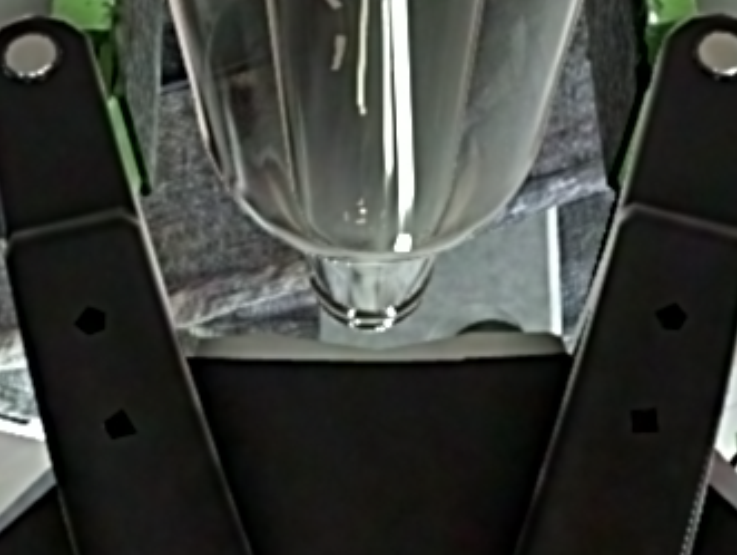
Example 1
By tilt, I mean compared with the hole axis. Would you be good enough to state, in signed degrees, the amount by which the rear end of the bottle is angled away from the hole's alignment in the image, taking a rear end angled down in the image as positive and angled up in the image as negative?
-6°
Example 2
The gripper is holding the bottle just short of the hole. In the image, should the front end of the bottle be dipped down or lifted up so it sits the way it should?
up
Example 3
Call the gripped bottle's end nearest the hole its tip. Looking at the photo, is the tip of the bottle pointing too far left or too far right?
It's pointing too far left.
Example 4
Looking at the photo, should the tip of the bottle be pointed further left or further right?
It should be pointed further right.
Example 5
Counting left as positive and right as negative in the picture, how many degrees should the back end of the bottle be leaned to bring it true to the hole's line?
13°
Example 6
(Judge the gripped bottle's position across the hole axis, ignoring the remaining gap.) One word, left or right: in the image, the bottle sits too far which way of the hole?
left
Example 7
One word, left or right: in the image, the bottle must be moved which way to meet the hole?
right
